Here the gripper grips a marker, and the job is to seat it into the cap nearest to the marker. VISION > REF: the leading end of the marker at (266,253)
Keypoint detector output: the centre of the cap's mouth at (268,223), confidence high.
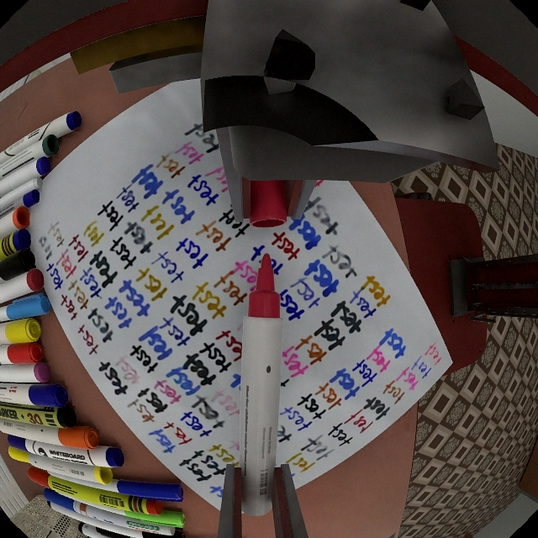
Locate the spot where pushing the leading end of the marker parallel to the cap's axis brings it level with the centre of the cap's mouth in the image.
(264,223)
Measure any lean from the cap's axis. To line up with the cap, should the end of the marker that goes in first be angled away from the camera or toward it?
toward
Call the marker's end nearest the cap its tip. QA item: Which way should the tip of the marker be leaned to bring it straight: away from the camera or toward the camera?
The tip should be leaned 6° toward the camera.
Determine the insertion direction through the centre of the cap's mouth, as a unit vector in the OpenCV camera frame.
[-0.07, -1.00, 0.06]
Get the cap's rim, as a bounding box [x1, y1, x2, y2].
[252, 219, 284, 227]
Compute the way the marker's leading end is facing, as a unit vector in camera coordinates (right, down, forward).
[0.05, -0.99, 0.16]
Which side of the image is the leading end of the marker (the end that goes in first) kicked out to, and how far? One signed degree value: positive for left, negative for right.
-7°
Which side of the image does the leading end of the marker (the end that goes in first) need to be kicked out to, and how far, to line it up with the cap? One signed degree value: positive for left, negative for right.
7°
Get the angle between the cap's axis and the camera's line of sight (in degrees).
76 degrees
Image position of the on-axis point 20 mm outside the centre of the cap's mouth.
(271,269)
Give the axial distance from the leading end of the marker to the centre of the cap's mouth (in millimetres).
13.1 mm
